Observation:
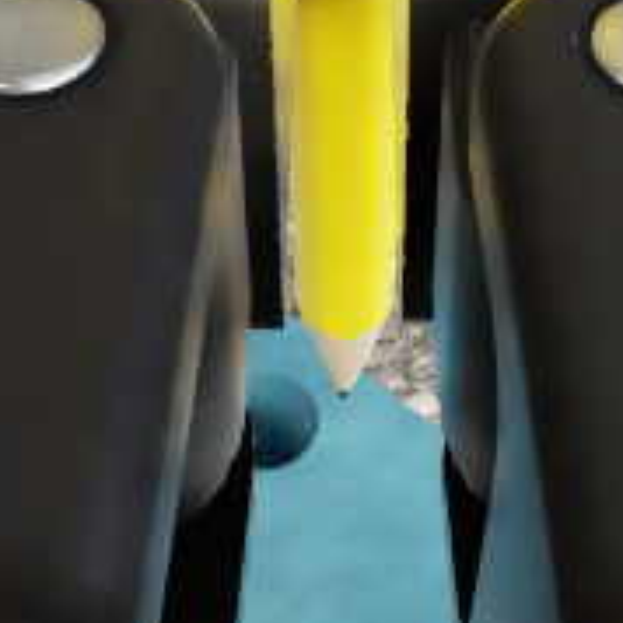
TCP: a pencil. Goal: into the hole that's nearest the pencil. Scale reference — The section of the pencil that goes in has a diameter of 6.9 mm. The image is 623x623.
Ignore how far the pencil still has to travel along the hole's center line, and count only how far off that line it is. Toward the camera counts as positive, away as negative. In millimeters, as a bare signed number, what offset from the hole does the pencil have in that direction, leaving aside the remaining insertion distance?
-2
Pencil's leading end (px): [343, 398]
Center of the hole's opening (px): [257, 420]
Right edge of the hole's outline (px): [320, 417]
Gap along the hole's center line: 0 mm
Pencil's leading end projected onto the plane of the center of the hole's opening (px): [343, 401]
